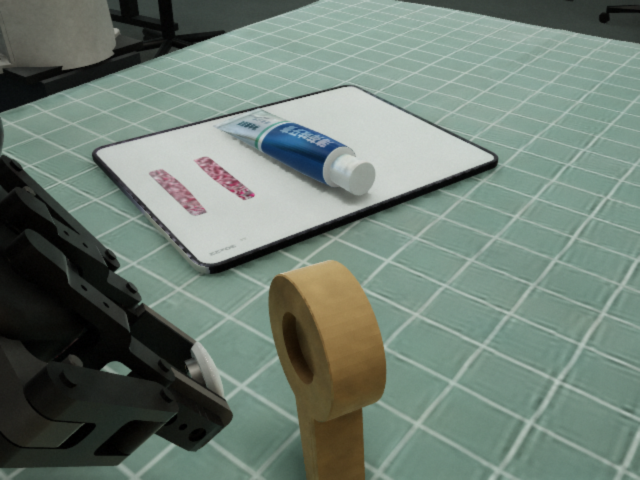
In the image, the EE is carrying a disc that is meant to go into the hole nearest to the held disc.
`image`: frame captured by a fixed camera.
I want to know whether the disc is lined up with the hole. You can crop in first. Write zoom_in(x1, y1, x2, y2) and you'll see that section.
zoom_in(170, 260, 340, 430)
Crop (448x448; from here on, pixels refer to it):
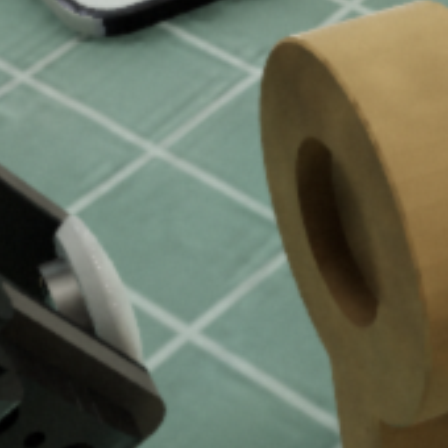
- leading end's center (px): x=127, y=299
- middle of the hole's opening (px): x=335, y=232
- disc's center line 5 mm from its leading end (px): x=95, y=312
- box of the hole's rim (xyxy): [295, 137, 378, 328]
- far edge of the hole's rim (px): x=308, y=241
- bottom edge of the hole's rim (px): x=365, y=328
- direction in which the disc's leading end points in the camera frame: [0.89, -0.32, 0.31]
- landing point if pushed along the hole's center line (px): x=342, y=228
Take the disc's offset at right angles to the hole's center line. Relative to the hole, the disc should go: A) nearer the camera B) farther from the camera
B
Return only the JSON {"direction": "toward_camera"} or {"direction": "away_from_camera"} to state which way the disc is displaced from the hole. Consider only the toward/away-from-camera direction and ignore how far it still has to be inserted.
{"direction": "toward_camera"}
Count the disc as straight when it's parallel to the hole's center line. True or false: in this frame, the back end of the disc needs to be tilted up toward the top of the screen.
True
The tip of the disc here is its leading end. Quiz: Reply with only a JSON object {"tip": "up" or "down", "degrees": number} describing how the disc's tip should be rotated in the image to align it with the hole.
{"tip": "down", "degrees": 4}
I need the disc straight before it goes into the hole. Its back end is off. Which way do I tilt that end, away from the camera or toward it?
Toward the camera.
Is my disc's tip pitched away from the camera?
No.
